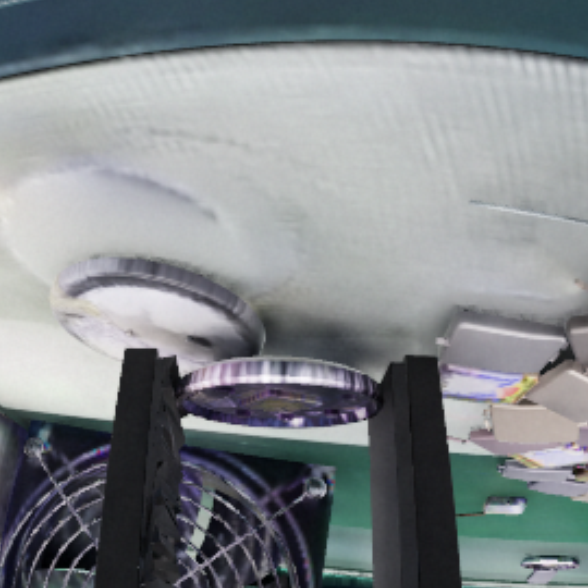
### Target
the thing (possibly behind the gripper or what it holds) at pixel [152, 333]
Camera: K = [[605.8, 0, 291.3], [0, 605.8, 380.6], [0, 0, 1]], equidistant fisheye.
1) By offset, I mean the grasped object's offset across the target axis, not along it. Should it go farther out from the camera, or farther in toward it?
Farther out from the camera, 7 mm.

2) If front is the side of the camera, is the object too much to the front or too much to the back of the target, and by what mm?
Too much to the front, 7 mm.

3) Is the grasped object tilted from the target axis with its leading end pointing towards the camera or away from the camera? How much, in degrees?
6° towards

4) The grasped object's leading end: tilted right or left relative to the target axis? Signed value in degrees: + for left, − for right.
8

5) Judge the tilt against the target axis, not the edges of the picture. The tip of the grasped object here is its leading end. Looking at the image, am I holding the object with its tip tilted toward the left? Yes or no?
Yes

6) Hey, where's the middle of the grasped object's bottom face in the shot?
(279, 379)

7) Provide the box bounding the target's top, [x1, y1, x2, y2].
[48, 273, 261, 378]

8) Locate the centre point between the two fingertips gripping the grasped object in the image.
(279, 384)

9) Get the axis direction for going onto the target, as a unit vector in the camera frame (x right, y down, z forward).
[0.14, -0.91, 0.38]

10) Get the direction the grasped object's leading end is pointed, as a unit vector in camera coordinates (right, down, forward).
[0.02, -0.96, 0.26]

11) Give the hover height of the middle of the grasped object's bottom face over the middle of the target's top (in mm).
8

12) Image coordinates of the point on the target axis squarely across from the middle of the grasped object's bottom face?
(144, 364)

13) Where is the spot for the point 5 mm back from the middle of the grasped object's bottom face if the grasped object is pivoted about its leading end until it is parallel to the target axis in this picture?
(276, 401)

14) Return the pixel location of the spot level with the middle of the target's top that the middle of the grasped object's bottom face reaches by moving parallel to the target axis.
(285, 347)
